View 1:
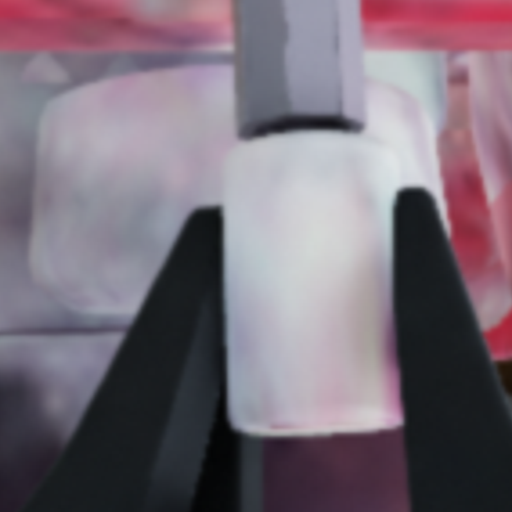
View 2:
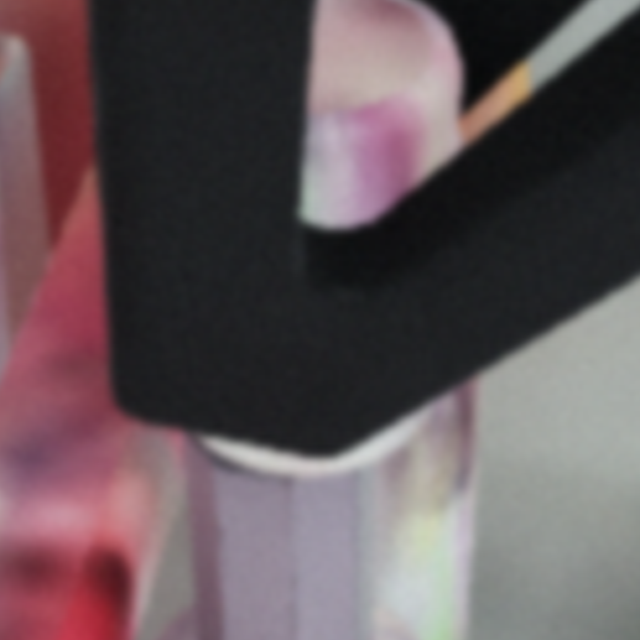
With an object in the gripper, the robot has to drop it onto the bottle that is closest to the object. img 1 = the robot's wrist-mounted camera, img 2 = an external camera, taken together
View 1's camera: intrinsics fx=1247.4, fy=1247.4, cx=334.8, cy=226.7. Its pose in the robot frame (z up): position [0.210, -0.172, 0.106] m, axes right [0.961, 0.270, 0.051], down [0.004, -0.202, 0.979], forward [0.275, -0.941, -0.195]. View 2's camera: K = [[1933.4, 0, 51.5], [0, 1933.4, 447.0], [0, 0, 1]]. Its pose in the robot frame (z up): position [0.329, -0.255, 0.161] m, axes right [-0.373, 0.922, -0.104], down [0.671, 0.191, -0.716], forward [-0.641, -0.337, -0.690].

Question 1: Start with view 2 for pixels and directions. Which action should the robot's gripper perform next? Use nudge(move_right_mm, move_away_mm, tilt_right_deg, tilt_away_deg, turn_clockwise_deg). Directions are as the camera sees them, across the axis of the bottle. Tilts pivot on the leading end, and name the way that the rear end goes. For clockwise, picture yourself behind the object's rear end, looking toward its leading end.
nudge(-1.6, 0.8, -2, 0, 0)
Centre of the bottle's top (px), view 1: (301, 131)
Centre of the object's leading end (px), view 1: (310, 153)
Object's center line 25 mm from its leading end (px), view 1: (320, 418)
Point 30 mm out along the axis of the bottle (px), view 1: (316, 446)
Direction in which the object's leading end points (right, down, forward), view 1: [-0.04, -0.97, 0.22]
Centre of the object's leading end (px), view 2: (302, 392)
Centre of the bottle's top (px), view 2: (278, 414)
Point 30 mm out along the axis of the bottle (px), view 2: (265, 17)
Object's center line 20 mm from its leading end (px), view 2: (307, 134)
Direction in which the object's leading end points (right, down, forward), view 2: [0.07, 0.72, 0.69]
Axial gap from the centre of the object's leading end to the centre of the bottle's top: 2.6 mm
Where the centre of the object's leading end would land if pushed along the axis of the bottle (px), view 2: (303, 421)
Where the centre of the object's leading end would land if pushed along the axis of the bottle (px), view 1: (309, 126)
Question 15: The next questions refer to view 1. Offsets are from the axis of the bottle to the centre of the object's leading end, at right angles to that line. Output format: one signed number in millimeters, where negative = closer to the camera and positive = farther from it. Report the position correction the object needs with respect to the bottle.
1.6
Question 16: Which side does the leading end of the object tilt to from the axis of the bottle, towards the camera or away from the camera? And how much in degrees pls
Away, 2°
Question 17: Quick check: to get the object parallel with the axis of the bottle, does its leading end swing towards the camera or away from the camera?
Towards
